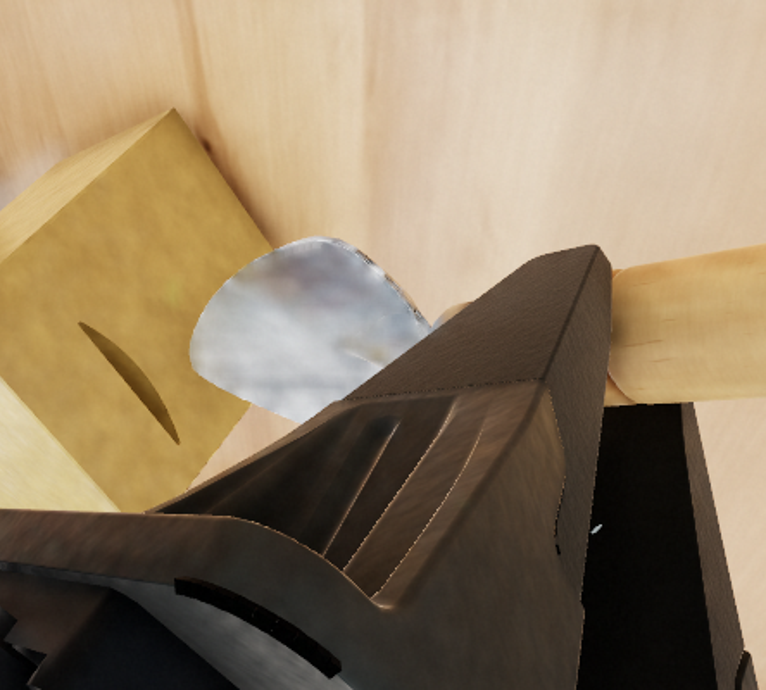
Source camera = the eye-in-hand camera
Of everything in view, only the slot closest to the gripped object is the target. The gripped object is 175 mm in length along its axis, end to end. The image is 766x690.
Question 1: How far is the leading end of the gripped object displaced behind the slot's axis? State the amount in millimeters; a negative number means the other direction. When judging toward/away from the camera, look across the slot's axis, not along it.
-7
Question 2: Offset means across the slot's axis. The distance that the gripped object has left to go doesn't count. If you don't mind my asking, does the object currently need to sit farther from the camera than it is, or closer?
farther
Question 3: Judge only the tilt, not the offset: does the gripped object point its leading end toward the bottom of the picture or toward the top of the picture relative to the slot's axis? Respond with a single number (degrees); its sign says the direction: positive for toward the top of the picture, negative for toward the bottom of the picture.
1
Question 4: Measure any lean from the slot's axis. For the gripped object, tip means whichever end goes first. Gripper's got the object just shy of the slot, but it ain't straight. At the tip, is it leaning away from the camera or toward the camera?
Away
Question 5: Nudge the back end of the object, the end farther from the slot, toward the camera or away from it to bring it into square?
Away from it
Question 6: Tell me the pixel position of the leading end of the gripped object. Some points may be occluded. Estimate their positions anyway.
(195, 368)
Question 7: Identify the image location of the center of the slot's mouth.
(136, 379)
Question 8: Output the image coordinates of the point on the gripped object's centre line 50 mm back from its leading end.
(349, 350)
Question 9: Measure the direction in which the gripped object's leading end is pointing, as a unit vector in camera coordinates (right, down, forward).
[-0.62, 0.08, 0.78]
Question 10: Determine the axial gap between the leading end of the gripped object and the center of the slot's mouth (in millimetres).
32 mm
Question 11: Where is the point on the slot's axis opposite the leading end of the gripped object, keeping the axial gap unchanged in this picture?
(222, 367)
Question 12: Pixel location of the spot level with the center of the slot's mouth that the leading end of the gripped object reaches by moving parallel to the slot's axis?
(110, 381)
